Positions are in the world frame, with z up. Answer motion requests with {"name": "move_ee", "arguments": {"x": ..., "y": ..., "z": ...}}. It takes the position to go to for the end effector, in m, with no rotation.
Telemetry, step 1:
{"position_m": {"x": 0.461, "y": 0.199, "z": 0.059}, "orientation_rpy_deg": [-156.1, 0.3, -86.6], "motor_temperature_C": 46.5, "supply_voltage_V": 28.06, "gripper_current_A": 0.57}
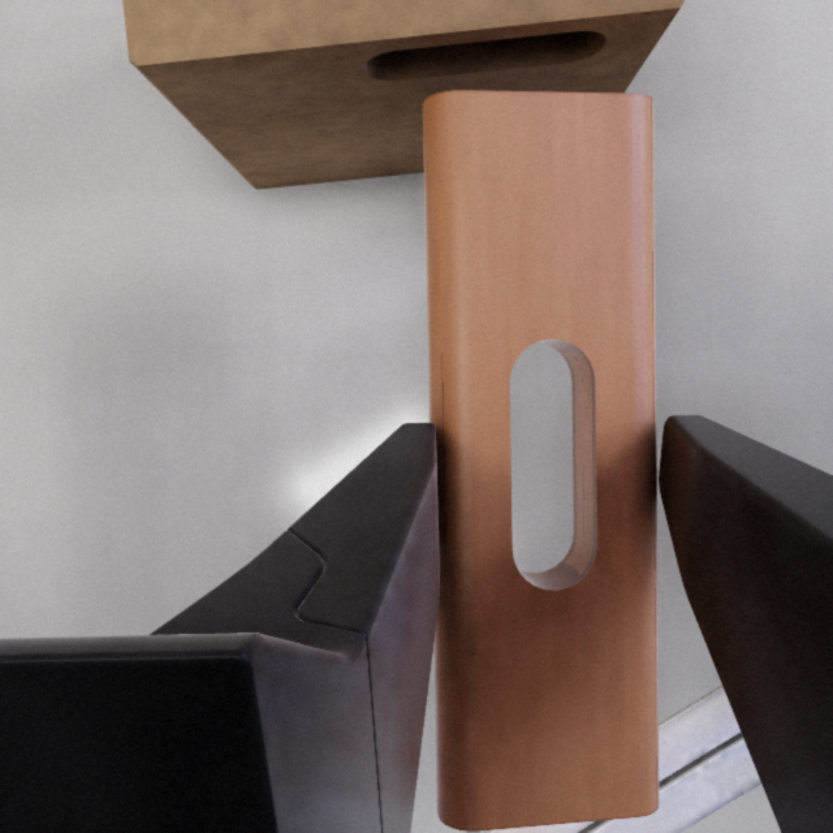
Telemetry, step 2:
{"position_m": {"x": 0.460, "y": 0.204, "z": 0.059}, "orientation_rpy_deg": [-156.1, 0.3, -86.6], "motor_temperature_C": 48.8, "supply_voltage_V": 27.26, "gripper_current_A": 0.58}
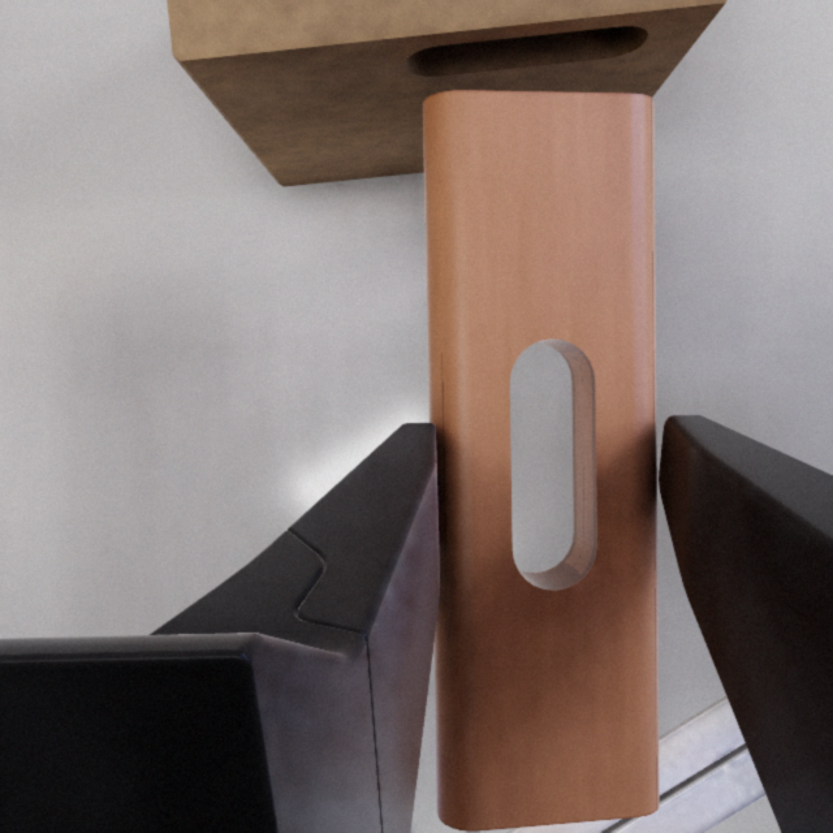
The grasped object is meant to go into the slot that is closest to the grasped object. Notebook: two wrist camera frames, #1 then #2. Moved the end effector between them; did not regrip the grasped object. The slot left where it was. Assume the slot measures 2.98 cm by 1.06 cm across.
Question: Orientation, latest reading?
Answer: [-156.1, 0.3, -86.6]
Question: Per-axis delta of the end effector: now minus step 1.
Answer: {"x": -0.001, "y": 0.005, "z": 0.000}
